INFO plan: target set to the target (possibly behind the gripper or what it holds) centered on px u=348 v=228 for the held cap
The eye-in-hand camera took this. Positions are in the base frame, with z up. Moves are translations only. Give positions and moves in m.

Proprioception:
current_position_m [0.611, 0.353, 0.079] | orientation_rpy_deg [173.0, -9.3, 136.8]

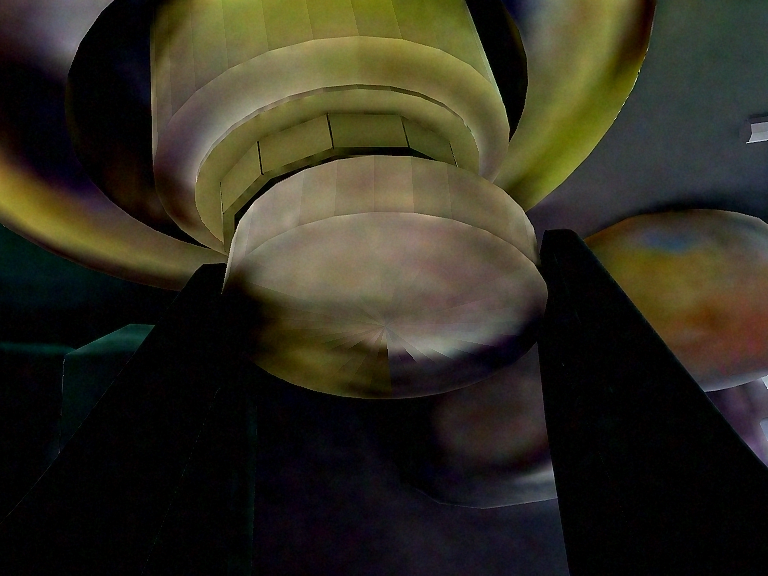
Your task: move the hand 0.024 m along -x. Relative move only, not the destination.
[-0.024, 0.000, 0.000]
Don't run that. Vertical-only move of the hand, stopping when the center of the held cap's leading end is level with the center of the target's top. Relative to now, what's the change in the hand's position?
[0.000, 0.000, -0.008]
